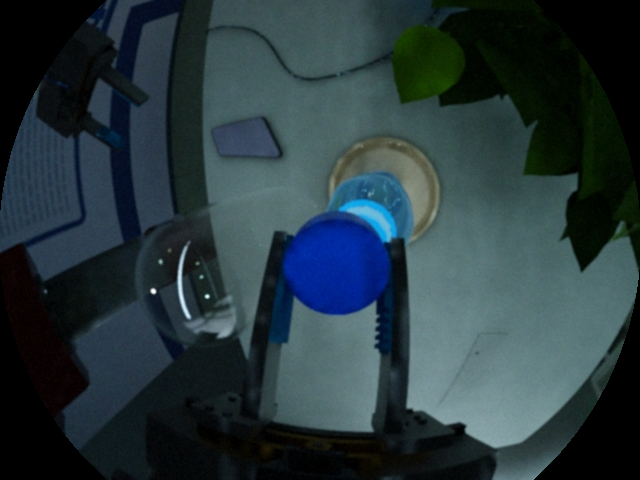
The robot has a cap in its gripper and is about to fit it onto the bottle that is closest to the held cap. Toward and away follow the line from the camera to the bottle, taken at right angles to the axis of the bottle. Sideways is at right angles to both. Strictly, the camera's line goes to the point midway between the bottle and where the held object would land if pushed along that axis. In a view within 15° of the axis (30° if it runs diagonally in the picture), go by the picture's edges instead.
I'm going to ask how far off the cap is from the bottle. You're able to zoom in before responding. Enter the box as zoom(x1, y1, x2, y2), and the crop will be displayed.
zoom(250, 150, 430, 330)
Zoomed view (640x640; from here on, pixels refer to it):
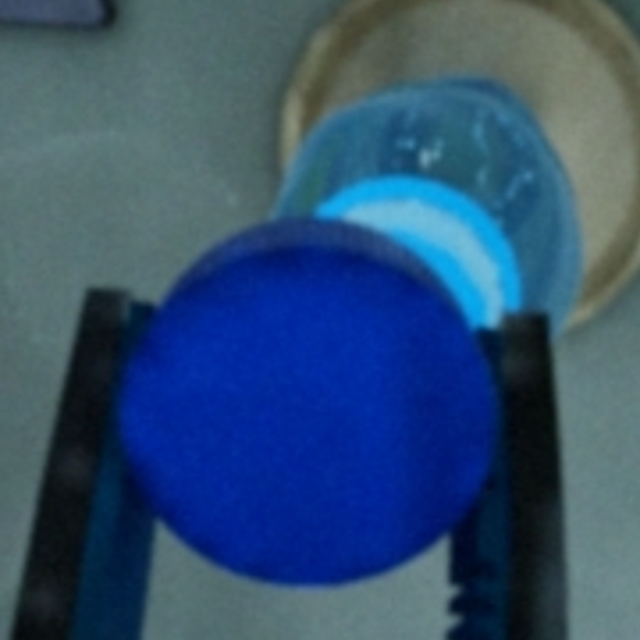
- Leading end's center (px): (312, 369)
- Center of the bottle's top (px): (382, 333)
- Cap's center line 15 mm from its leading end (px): (308, 419)
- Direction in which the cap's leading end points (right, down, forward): [0.10, -0.31, 0.94]
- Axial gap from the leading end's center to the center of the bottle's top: 20.8 mm
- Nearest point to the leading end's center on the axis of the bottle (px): (356, 389)
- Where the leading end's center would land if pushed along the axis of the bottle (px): (345, 317)
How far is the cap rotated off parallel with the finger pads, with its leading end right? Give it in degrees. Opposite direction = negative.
-1
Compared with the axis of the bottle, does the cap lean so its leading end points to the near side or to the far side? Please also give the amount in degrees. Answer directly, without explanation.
Far side, 7°
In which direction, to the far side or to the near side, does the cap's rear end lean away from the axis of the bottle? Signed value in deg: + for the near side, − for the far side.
7
